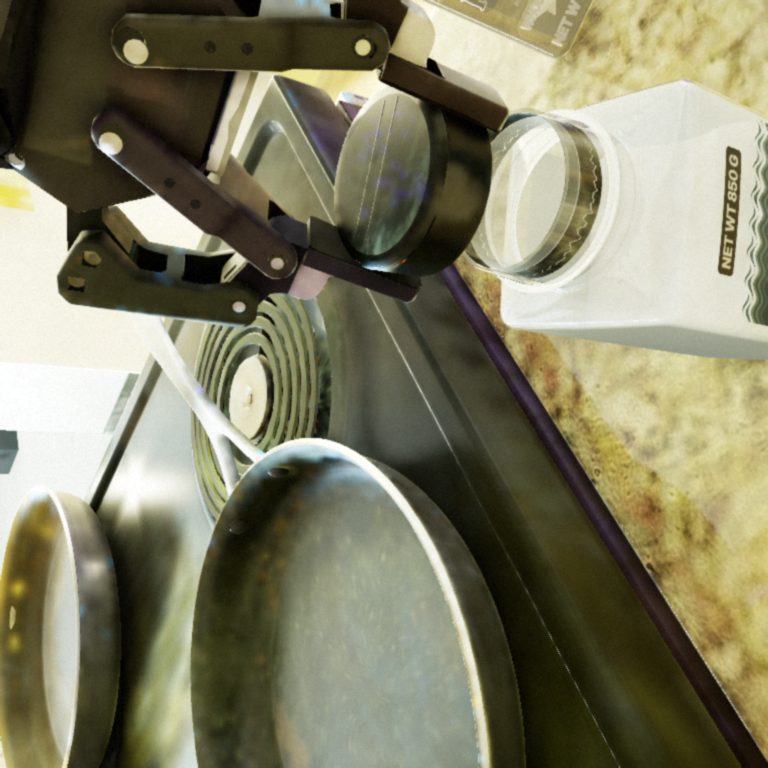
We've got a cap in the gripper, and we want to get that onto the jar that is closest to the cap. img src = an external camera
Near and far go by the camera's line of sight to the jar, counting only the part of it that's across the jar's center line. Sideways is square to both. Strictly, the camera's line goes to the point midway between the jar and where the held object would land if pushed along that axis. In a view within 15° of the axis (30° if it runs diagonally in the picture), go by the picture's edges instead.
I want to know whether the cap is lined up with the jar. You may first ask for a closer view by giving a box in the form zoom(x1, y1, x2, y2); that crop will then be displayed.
zoom(330, 50, 610, 330)
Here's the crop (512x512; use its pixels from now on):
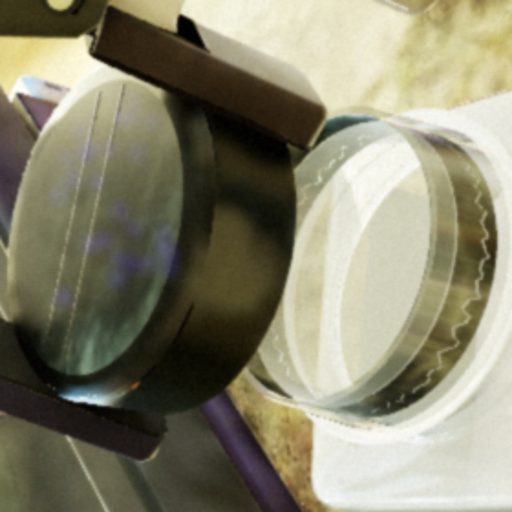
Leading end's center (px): [187, 251]
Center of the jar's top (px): [321, 259]
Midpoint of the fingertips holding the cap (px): [243, 283]
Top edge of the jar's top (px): [367, 104]
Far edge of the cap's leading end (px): [102, 227]
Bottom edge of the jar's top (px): [278, 405]
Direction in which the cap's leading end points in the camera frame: [0.82, 0.05, 0.57]
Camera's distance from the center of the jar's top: 25.3 cm
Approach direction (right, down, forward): [0.80, 0.06, 0.59]
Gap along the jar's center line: 11.7 mm
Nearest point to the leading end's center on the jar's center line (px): [268, 243]
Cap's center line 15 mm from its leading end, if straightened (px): [116, 232]
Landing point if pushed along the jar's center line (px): [239, 265]
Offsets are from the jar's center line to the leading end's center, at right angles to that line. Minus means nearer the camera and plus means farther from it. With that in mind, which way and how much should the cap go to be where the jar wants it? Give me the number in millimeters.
-19.6 mm
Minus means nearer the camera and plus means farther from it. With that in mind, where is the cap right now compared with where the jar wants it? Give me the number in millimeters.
+19.6 mm
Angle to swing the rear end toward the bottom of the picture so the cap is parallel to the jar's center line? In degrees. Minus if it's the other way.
-1
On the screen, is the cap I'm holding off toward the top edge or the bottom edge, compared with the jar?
bottom
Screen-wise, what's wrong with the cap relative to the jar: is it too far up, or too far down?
It's too far down on the screen.
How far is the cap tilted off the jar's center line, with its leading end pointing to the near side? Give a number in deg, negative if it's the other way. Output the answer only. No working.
1
